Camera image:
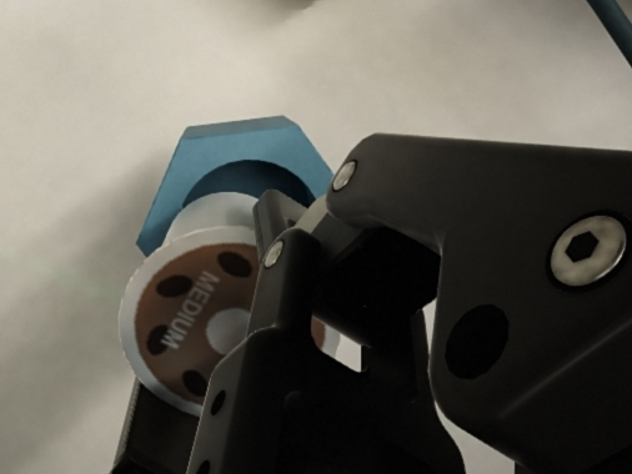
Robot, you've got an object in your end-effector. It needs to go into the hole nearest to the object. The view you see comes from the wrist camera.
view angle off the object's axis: 25°
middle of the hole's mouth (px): (250, 231)
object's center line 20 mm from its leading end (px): (228, 279)
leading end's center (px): (227, 247)
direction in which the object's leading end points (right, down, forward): [0.01, -0.30, 0.95]
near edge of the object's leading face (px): (219, 190)
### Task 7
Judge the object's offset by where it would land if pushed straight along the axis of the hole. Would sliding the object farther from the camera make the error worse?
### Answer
Yes
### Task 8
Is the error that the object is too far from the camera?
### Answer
Yes
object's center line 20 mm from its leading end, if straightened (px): (229, 269)
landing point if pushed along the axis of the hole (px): (227, 243)
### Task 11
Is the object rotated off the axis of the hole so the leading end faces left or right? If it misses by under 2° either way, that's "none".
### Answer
none
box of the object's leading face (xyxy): [167, 190, 288, 300]
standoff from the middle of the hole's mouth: 3.8 mm
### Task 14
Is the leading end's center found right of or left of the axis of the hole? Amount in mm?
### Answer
7.4 mm left
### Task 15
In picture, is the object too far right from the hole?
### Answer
No
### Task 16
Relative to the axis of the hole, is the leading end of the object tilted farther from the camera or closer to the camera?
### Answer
closer
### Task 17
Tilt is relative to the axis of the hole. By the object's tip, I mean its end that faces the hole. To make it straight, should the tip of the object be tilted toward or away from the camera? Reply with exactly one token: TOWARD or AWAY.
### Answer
AWAY
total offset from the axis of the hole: 8.0 mm
